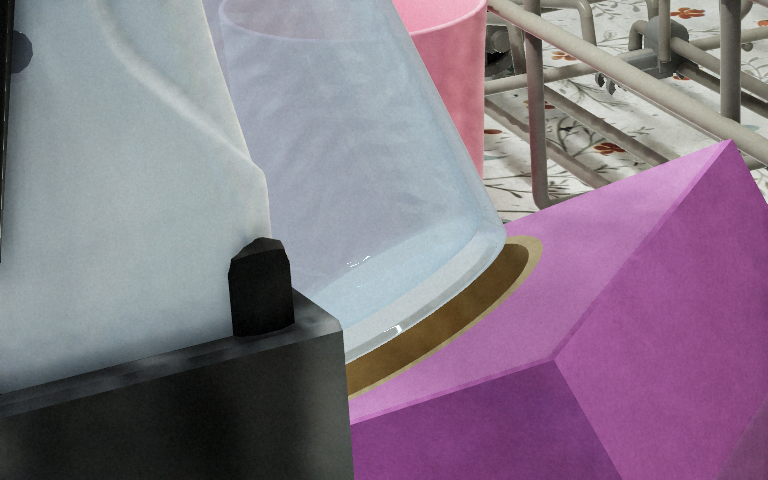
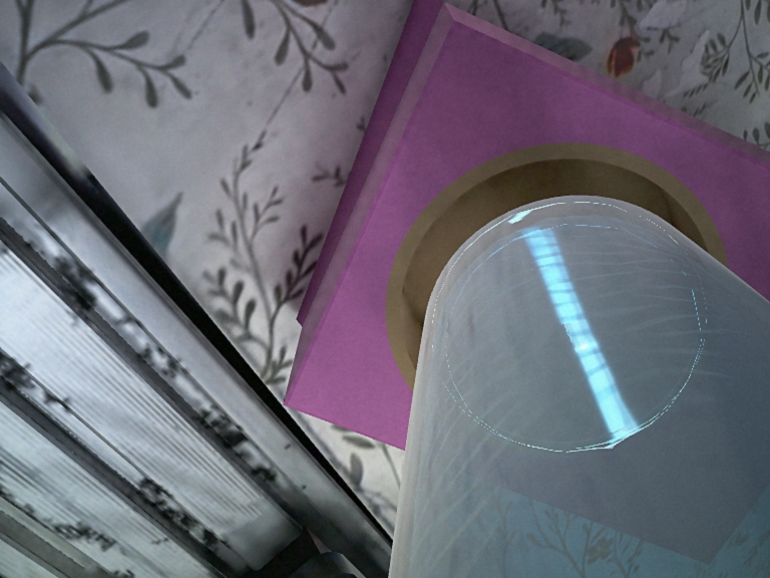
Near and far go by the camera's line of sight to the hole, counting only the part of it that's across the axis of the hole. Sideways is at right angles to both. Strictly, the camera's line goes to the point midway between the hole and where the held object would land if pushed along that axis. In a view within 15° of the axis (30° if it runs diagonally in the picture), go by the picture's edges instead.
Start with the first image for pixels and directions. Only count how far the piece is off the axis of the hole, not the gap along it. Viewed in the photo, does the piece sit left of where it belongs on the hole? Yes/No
No
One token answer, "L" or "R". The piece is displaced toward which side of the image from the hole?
R
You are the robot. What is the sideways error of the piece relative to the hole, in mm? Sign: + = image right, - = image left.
+1.1 mm
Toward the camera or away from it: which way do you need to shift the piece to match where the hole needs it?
Away
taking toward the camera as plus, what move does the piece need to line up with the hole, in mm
-3.4 mm
